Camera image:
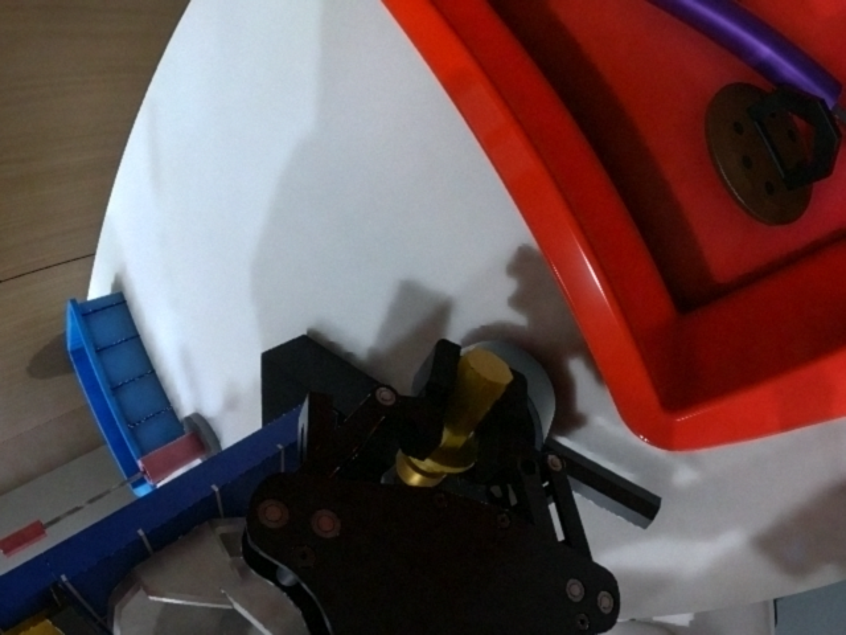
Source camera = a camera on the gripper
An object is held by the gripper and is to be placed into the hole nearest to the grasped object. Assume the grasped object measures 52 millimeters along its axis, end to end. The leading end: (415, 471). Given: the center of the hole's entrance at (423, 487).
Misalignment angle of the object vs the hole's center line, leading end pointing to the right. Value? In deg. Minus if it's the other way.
-13
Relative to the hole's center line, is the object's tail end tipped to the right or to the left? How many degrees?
13° right
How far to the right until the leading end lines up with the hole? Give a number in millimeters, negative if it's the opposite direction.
4.5
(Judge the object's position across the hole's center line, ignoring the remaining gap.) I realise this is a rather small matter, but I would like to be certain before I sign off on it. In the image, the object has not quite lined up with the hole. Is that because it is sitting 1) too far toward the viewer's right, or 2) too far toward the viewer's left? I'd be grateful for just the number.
2
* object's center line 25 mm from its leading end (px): (447, 426)
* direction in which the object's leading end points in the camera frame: [-0.42, 0.78, 0.46]
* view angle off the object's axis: 45°
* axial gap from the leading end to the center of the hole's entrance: 7.7 mm
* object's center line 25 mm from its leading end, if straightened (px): (431, 421)
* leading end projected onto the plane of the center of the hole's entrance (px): (411, 485)
